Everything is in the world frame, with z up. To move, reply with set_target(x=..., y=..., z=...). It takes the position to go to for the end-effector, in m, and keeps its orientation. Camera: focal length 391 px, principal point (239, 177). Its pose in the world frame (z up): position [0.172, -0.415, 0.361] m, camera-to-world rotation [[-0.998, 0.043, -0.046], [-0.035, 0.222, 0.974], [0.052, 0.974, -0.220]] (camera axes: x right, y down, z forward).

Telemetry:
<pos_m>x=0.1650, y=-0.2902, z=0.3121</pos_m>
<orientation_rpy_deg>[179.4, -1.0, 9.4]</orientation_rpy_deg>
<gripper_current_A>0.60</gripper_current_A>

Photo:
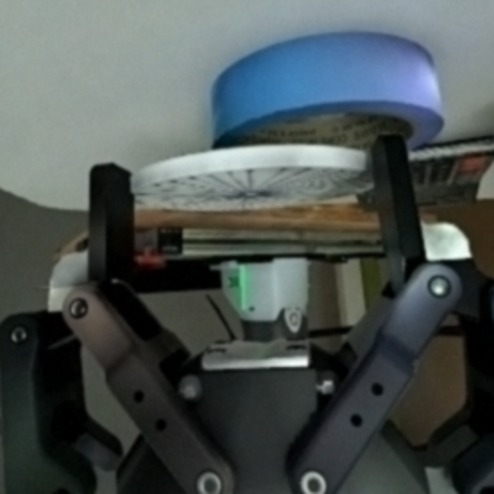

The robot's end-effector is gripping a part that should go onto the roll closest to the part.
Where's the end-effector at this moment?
x=0.1650, y=-0.2902, z=0.3121

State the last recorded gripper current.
0.60 A
